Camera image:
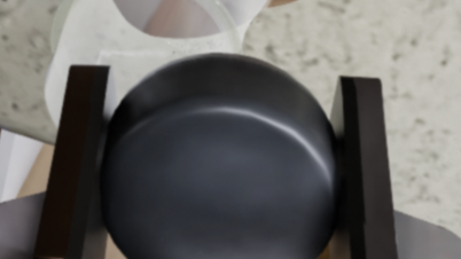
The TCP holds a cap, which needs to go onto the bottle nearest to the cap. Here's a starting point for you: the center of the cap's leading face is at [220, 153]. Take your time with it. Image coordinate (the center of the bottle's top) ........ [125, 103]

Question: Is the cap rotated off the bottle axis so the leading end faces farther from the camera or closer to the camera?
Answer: Farther
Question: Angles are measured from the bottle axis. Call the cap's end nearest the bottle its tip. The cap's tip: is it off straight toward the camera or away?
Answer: Away, by 7°.
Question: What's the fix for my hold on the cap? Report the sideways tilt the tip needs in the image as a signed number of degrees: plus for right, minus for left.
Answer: 4°
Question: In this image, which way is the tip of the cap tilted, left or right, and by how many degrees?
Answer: Left, 4 degrees
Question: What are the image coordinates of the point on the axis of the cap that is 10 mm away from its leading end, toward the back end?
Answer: [218, 186]
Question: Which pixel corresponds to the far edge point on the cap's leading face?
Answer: [192, 242]
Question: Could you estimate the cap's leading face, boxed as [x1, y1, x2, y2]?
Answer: [107, 50, 335, 245]
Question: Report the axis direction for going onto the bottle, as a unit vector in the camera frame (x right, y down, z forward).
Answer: [0.16, -0.47, 0.87]
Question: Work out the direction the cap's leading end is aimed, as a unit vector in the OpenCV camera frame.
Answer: [0.07, -0.39, 0.92]
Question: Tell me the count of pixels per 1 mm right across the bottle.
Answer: 5.6
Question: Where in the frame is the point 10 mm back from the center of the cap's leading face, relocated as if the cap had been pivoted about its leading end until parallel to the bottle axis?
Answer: [212, 190]
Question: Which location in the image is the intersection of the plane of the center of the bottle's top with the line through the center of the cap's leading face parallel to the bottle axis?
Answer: [223, 135]
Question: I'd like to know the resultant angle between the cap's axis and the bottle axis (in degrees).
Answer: 8
